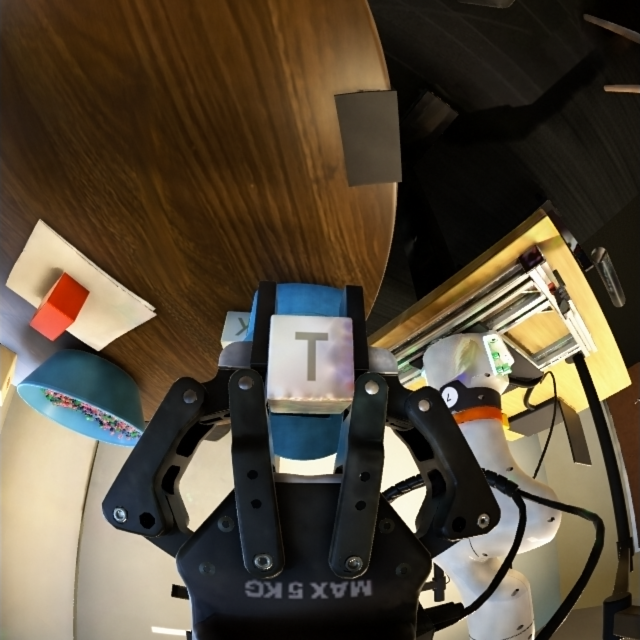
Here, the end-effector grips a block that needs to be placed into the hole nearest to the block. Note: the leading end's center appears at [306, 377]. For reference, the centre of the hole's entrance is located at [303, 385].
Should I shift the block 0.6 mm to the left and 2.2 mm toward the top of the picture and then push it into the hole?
No. That move goes the wrong way. Tilt the block's tail end 10.2 degrees toward the bottom of the picture, pivoting on its leading end. Roll it 2.7 degrees clockwise, as seen from its tail end. Shift the block 0.6 mm to the left and 2.2 mm toward the bottom of the picture. Then slide it straight in.

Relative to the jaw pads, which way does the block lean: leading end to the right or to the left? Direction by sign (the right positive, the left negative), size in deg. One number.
0.1

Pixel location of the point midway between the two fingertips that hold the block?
[310, 294]

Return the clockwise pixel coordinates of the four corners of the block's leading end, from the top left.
[273, 342], [340, 344], [341, 414], [270, 412]

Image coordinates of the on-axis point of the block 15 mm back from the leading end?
[308, 368]

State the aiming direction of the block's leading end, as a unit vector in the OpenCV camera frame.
[-0.08, 0.41, 0.91]

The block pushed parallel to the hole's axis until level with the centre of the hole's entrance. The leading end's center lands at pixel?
[304, 380]
